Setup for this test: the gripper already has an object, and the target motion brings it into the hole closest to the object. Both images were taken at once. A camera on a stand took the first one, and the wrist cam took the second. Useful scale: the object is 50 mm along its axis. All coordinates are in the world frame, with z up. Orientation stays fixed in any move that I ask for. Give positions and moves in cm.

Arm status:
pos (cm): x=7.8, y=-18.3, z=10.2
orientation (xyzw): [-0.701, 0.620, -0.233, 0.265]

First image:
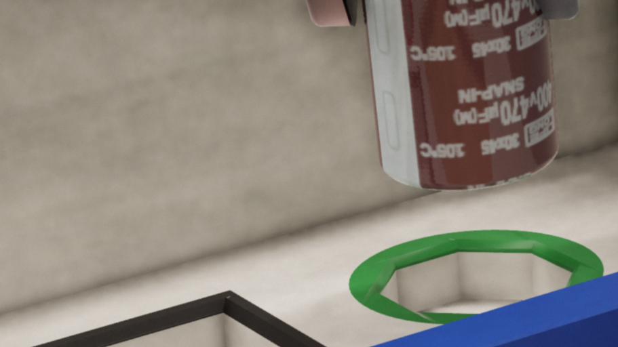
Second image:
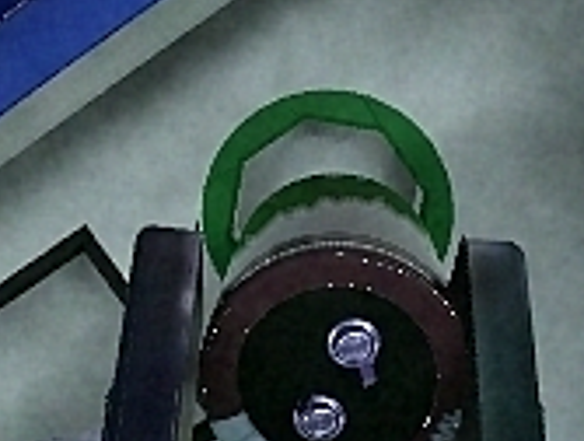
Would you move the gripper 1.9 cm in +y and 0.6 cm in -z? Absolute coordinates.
x=7.8, y=-16.4, z=9.6
